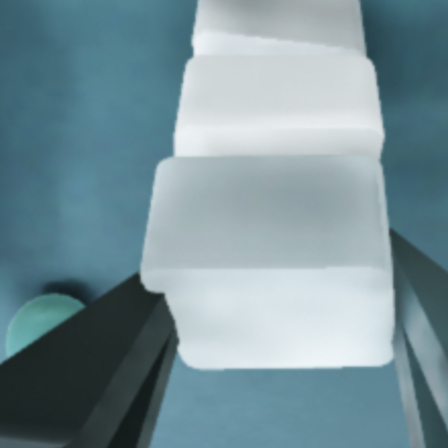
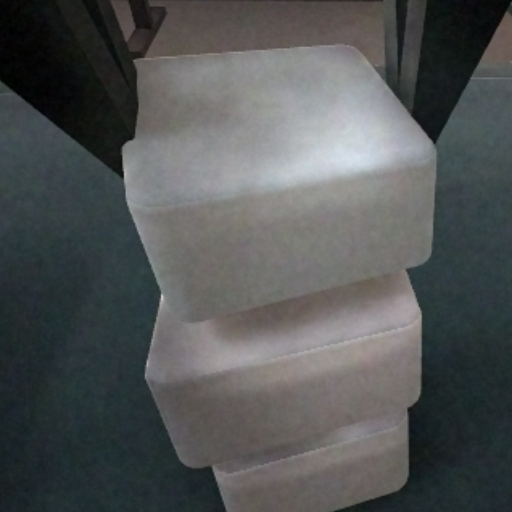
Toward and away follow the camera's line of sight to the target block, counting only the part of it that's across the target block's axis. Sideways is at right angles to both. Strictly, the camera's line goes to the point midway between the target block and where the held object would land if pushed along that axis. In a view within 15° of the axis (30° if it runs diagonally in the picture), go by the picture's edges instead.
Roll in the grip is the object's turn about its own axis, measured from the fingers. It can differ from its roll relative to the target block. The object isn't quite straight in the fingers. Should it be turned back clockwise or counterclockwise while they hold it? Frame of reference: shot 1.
It should be turned back clockwise, 6.2 degrees.
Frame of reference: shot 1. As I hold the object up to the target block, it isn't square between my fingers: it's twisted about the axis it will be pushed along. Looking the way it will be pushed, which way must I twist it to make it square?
Clockwise
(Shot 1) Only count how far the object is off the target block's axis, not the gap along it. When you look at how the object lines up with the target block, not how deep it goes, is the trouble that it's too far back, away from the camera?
No
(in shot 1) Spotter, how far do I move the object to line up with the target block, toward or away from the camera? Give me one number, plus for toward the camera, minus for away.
-5.4 mm
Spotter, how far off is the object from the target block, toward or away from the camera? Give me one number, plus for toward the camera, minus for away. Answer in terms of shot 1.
+5.4 mm
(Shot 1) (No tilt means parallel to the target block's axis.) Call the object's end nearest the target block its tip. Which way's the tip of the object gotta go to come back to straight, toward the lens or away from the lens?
Away
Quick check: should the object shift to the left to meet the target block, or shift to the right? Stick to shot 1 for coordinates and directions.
It should shift to the left.
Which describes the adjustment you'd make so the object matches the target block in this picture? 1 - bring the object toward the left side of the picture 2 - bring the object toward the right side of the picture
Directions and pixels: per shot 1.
1
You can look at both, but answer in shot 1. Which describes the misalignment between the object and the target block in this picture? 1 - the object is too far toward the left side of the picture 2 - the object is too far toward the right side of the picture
2
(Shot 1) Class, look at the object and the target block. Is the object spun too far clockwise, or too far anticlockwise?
anticlockwise
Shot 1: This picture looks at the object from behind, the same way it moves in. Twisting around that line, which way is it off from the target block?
Counterclockwise.
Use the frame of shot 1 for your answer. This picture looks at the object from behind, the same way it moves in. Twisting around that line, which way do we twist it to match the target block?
Clockwise.
